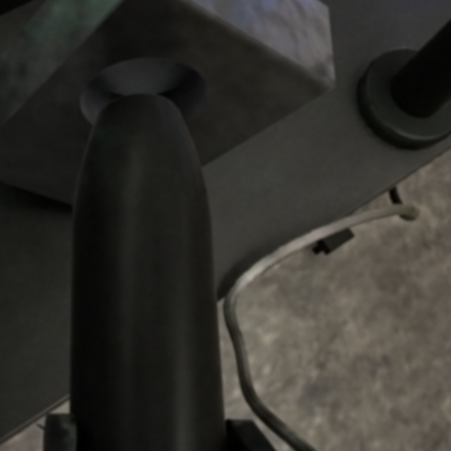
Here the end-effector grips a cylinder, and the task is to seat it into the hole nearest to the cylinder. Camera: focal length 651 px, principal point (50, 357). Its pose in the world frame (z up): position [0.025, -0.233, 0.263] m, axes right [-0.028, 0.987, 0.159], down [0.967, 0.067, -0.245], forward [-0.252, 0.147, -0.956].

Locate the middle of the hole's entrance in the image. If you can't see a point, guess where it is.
(143, 101)
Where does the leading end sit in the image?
(137, 118)
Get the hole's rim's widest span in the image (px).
128 px
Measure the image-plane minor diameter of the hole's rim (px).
79 px
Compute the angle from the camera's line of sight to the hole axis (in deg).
54°
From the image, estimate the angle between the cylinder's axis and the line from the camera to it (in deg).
52°
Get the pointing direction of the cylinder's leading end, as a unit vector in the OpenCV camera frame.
[0.02, -0.95, 0.30]
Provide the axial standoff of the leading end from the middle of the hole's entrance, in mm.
10 mm
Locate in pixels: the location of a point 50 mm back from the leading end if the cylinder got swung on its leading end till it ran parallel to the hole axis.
(138, 275)
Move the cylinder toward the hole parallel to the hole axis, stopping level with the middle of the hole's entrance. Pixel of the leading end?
(137, 88)
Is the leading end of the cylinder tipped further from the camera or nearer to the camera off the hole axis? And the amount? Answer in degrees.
further, 3°
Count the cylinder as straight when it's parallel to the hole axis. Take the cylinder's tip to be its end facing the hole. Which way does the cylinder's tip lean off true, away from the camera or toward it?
Away
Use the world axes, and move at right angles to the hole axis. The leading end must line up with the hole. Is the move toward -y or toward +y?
+y
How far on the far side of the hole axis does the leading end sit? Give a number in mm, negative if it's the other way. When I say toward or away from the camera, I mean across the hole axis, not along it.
-7
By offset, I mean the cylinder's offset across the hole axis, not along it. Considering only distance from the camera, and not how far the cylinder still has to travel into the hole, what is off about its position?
It is too close to the camera
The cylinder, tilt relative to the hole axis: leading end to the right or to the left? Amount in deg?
left, 1°
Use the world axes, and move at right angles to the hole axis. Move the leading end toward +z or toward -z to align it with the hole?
-z
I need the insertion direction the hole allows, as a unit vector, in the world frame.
[-1.00, 0.00, 0.00]
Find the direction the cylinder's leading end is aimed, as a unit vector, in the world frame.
[-1.00, 0.00, -0.05]
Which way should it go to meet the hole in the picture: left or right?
Right
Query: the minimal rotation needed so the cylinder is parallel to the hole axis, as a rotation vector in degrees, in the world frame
[0, 3, 0]
